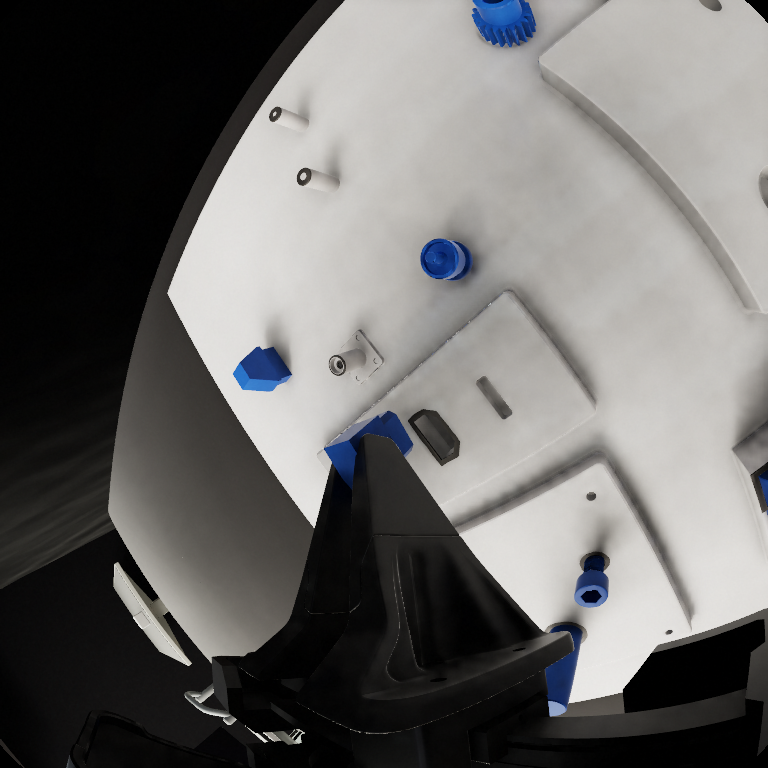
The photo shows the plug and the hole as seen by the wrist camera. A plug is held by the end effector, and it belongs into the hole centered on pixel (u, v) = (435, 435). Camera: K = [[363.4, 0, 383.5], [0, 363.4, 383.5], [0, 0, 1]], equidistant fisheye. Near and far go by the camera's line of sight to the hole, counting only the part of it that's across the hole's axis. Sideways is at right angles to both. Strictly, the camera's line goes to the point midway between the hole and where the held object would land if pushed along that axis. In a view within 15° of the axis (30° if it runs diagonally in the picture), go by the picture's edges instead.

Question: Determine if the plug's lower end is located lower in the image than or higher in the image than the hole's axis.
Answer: Higher
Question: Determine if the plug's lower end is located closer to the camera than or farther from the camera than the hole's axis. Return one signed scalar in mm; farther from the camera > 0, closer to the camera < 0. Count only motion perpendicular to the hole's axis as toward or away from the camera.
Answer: 2
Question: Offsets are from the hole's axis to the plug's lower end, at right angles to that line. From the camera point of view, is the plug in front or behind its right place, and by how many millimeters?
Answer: Behind, 2 mm
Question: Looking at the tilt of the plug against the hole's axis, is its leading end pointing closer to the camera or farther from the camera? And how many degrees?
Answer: 8° closer
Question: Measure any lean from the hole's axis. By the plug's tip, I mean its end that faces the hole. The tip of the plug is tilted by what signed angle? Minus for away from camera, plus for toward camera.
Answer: +8°
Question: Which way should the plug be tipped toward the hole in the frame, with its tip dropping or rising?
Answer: dropping
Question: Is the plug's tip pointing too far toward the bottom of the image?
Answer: No
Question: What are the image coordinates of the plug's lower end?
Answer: (396, 432)
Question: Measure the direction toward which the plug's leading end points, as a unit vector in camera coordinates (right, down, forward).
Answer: [0.52, -0.39, 0.76]
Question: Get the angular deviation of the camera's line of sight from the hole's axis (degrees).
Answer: 32
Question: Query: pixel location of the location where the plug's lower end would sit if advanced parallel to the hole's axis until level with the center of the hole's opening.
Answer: (414, 418)
